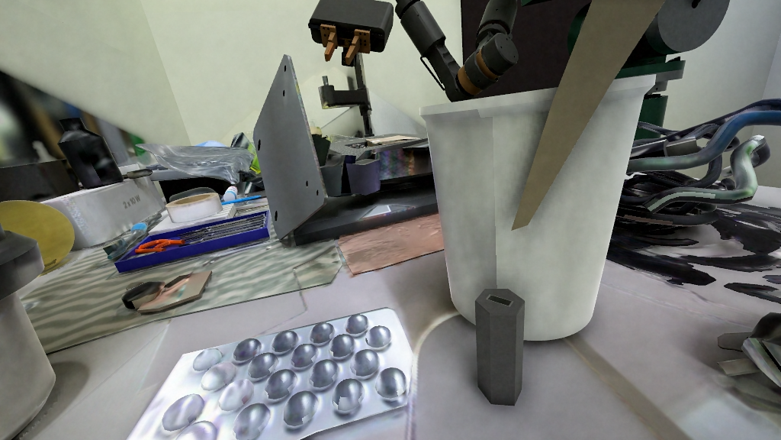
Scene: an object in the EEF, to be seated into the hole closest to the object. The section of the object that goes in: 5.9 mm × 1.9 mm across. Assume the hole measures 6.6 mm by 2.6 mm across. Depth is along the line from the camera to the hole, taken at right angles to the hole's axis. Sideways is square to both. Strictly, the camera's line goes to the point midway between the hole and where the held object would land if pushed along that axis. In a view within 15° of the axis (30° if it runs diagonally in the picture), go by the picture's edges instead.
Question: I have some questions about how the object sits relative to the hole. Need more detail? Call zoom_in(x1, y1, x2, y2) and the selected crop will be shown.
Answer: zoom_in(380, 140, 600, 360)
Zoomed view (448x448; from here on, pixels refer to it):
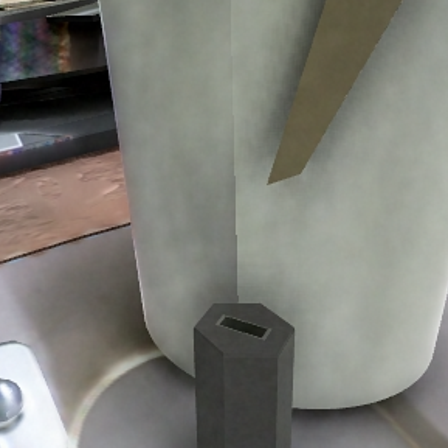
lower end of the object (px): [271, 184]
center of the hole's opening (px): [243, 326]
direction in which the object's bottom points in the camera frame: [-0.17, 0.80, 0.57]
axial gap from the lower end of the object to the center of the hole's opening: 21.5 mm
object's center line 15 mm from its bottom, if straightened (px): [273, 87]
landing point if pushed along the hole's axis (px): [269, 305]

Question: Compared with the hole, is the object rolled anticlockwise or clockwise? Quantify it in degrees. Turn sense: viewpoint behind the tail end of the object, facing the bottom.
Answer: 4 deg anticlockwise

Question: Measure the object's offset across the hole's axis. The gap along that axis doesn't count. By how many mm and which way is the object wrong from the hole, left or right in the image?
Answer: 3.9 mm right

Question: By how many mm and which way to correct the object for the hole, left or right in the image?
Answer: 3.9 mm left

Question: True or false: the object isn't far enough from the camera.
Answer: False

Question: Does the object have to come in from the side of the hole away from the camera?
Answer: Yes

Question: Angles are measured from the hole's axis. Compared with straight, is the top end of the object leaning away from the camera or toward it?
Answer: Toward

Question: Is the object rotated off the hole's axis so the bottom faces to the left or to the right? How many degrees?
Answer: 21 deg left

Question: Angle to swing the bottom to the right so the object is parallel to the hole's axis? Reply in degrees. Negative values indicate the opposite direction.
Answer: 21
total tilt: 23 deg
